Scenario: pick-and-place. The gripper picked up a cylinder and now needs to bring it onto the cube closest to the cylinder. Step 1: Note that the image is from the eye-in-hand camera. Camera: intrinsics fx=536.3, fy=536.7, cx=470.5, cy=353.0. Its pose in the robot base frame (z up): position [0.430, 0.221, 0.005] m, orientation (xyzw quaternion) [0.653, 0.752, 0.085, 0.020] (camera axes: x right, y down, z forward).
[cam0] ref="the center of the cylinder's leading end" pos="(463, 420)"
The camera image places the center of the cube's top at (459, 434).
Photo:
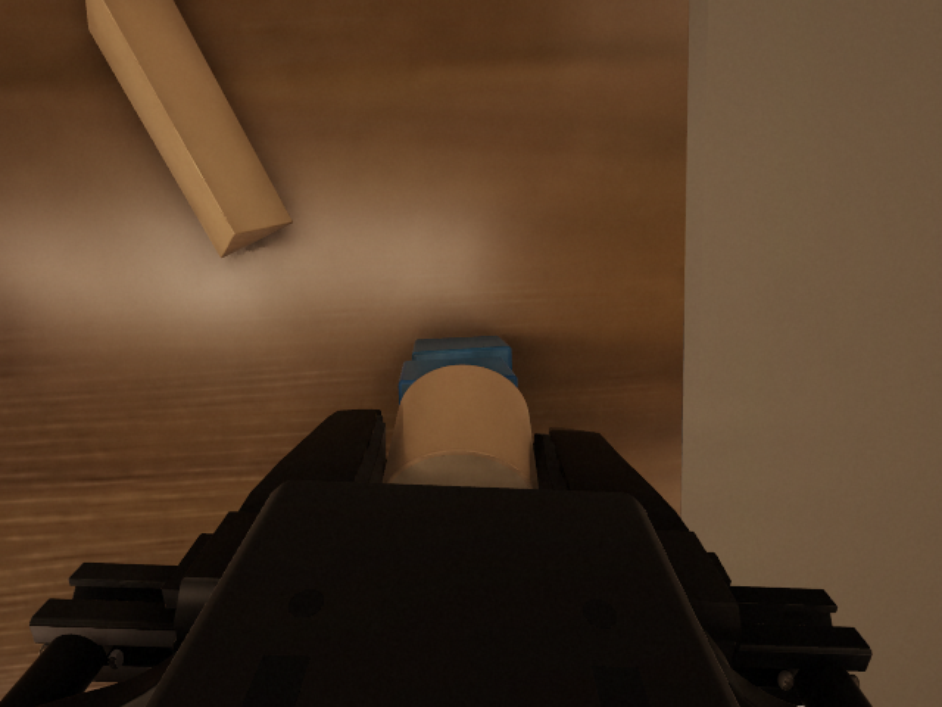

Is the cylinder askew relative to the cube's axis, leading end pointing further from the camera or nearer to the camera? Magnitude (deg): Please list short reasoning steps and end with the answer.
Leading end at (463, 420)
20 mm back along its center line: (461, 481)
If it were straight, that would be at (470, 450)
The difference has a component of 31.2 px further from the camera
At about 5.03 px/mm, that's 31.2 / 5.03 = 6.2 mm
Its tail end leans asin(6.2 / 20) = 18° that way, so its leading end points nearer to the camera
Answer: 18° nearer

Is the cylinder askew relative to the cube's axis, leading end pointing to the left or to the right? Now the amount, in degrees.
9° right

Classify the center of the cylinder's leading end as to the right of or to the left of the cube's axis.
Right

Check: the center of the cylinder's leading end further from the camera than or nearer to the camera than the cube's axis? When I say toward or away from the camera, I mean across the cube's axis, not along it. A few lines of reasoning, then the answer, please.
Leading end at (463, 420), cube at (459, 434)
Gap along the axis ≈ 8.6 mm
Pushed straight on, it lands at (460, 410)
Its miss has a component of 23.3 px nearer to the camera
Scale that way ≈ 4.01 px/mm
Offset = 23.3 / 4.01 = 5.8 mm
Answer: Nearer

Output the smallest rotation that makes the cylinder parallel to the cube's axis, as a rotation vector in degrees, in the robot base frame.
[-2, -20, 0]

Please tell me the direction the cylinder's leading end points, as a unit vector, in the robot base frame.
[-0.34, 0.03, -0.94]

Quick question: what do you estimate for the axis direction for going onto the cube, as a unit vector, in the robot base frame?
[0.00, 0.00, -1.00]

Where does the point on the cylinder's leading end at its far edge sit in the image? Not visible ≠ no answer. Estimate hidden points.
(477, 470)

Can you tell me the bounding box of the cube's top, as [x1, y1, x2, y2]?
[396, 374, 519, 493]

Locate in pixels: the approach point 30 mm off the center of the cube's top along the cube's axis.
(469, 483)

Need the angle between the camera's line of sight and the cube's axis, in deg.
18

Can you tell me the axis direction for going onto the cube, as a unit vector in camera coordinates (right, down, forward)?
[-0.08, -0.15, 0.98]

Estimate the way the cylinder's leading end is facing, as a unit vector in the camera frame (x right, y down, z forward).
[0.01, -0.48, 0.88]

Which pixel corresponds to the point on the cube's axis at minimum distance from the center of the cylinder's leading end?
(461, 446)
